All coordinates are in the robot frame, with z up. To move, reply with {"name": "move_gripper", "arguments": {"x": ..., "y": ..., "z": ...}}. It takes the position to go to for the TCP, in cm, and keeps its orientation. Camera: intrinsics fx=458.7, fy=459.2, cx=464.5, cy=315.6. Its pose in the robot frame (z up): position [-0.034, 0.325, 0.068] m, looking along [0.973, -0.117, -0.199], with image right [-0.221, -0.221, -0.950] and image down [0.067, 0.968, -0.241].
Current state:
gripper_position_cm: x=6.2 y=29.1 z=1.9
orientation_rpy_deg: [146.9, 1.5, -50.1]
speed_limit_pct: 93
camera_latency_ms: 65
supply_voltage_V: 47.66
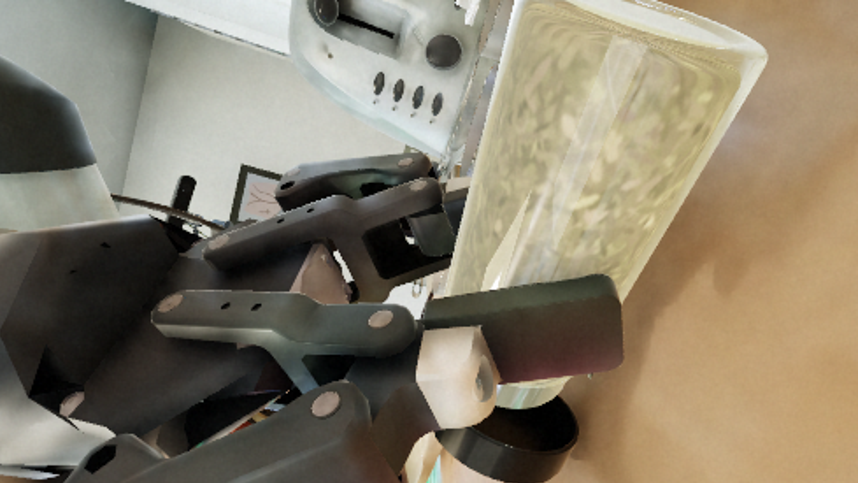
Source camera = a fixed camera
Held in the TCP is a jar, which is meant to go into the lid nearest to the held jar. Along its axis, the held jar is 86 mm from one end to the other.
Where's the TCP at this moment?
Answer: x=6.2 y=29.1 z=1.9

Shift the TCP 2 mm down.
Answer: {"name": "move_gripper", "arguments": {"x": 6.2, "y": 29.1, "z": 1.7}}

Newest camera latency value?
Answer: 65 ms
